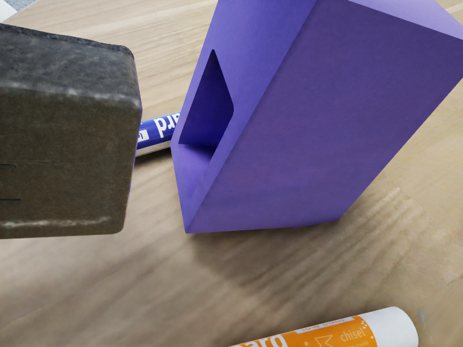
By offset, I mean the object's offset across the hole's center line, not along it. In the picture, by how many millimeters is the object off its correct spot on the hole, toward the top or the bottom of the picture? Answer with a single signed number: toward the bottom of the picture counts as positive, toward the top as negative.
+7.0 mm
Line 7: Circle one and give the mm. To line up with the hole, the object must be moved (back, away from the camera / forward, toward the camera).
Back, away from the camera, 14.9 mm
